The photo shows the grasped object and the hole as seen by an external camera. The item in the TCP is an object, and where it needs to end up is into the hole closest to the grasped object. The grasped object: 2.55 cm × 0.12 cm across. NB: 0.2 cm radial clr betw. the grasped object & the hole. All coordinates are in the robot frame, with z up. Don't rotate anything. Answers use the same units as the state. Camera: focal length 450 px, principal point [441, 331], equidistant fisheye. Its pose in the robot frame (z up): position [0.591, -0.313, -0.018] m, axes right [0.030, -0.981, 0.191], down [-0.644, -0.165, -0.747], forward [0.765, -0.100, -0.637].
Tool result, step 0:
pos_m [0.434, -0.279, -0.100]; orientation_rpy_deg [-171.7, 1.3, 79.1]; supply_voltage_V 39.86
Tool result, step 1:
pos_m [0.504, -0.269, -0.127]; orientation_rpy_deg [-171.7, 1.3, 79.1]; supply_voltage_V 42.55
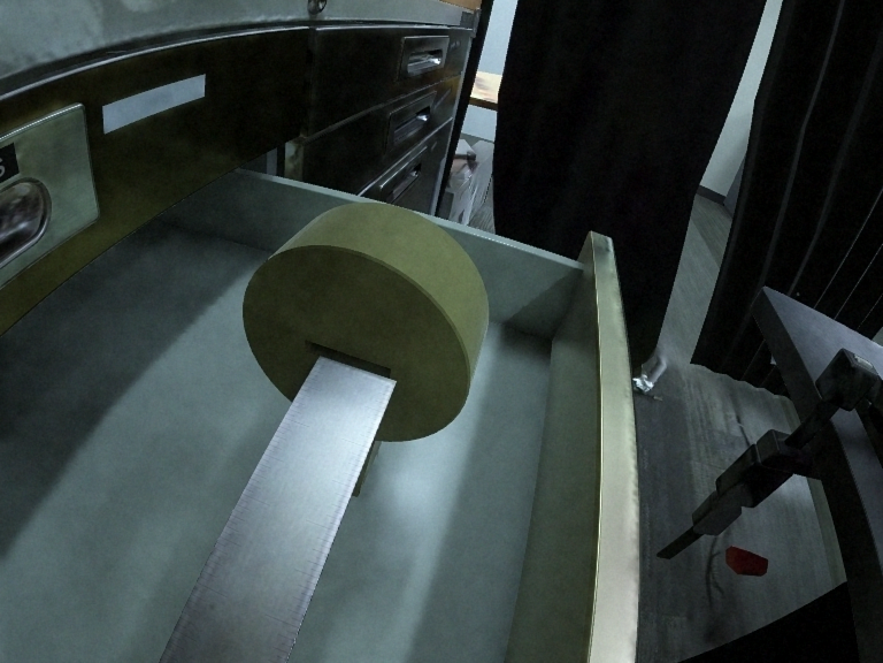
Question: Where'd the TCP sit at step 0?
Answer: [0.434, -0.279, -0.100]
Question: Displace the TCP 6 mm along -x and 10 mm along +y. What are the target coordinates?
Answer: [0.498, -0.259, -0.127]
